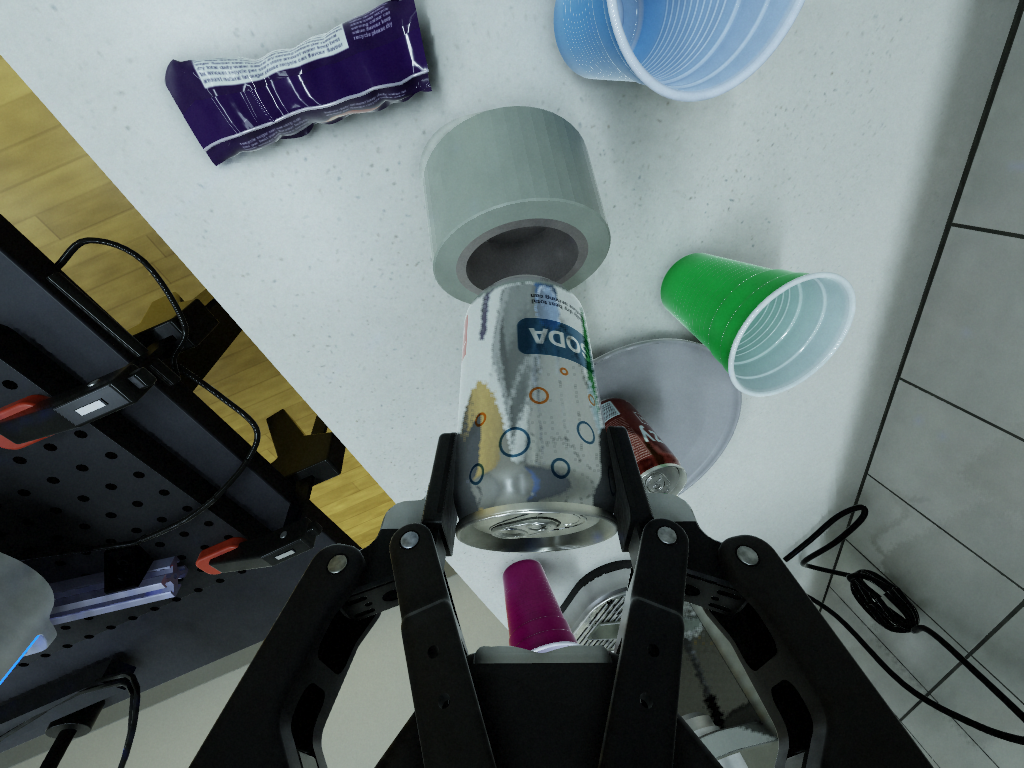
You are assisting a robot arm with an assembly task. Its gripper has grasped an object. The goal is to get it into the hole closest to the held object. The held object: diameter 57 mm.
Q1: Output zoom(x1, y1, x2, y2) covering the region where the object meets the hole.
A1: zoom(240, 90, 750, 600)
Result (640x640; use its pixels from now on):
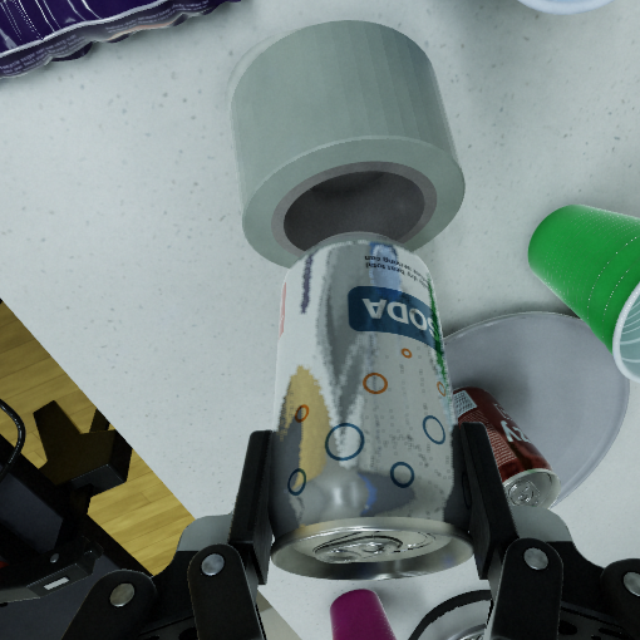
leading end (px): (356, 277)
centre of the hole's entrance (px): (354, 219)
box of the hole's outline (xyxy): [283, 171, 424, 257]
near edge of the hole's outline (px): (346, 173)
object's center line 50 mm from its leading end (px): (362, 385)
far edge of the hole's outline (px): (360, 254)
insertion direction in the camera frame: [-0.16, -0.95, 0.28]
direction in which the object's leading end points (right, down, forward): [-0.02, -0.82, 0.57]
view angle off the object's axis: 45 degrees
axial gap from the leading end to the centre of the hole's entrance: 30.3 mm
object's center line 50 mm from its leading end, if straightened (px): (379, 401)
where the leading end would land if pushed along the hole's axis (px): (343, 210)
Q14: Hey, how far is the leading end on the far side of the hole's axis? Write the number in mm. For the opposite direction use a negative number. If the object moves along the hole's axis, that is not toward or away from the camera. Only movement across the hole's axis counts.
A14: -7.9
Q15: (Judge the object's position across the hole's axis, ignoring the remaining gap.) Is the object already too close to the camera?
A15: Yes
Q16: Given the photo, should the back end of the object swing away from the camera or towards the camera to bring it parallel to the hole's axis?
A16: away
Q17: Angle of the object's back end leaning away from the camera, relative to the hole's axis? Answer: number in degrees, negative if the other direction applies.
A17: -19
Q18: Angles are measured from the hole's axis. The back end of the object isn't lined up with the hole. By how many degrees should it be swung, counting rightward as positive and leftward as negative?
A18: +5°
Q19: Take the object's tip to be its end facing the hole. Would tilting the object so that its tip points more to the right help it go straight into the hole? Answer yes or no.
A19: no
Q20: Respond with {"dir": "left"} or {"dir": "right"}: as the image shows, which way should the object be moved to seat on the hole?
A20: {"dir": "right"}
